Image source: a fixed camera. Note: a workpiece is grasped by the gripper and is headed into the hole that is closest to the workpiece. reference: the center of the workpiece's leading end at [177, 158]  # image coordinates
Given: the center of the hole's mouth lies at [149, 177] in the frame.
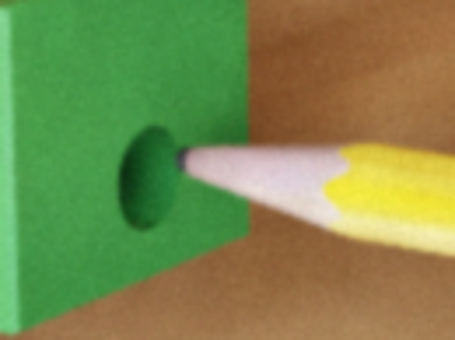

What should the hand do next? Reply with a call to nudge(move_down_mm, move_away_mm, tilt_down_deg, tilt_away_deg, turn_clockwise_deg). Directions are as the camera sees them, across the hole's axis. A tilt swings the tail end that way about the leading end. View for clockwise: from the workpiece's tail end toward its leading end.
nudge(2.0, 0.5, 1, -4, 0)

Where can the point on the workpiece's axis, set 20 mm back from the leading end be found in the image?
[393, 200]

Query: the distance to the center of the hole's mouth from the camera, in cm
32.0 cm

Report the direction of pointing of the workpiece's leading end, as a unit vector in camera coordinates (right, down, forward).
[-0.83, -0.17, 0.54]

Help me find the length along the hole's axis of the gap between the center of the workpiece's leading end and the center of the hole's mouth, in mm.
3 mm

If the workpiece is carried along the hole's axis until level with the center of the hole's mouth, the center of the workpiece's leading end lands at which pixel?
[150, 152]

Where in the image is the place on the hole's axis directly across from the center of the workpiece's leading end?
[176, 183]
